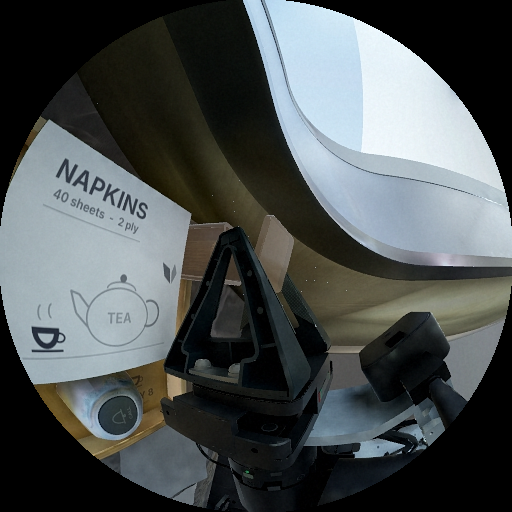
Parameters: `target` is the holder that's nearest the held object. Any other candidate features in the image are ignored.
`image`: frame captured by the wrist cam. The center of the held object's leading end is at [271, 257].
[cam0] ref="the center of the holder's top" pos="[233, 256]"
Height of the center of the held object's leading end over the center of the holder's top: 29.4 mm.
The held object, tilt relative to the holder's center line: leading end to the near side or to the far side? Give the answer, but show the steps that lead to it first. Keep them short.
If it were straight, the held object would be seen about 77° from end-on
It's seen about 63° from end-on
Its rear end leans 77 - 63 = 14° to the near side, so its leading end points to the far side
So: far side

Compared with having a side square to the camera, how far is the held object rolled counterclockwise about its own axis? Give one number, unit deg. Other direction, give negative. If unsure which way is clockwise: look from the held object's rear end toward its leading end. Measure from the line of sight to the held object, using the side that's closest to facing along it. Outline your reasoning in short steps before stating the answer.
Across its leading end, its midline runs from [262, 289] to [279, 227]
Square to the camera, that would run from [265, 289] to [277, 225]
So it's rolled about 11° clockwise
So: -11

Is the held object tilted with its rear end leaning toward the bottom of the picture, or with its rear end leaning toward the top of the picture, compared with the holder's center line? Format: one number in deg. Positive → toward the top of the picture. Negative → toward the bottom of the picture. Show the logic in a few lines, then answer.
Leading end at [271, 257]
10 mm back along its center line: [287, 260]
If it were straight, that would be at [288, 257]
The difference has a component of 2.3 px toward the bottom of the picture
At about 1.75 px/mm, that's 2.3 / 1.75 = 1.3 mm
Its rear end leans asin(1.3 / 10) = 7° that way, so its leading end points toward the top of the picture
So: -7

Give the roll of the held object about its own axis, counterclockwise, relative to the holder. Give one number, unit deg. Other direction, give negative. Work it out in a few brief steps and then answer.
Across its leading end, its midline runs from [262, 289] to [279, 227]
Matched to the holder, that would run from [263, 289] to [279, 226]
So it's rolled about 2° clockwise
So: -2

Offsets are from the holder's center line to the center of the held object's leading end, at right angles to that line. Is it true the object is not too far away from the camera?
Yes

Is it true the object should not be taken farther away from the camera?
No

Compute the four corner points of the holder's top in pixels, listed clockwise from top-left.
[224, 219], [246, 238], [241, 286], [216, 282]

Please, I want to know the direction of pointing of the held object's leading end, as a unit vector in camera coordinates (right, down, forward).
[-0.83, -0.16, 0.53]

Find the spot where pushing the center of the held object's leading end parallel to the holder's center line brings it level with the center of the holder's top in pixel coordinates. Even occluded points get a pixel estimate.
[227, 255]

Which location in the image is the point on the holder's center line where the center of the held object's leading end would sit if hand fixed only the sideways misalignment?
[275, 258]
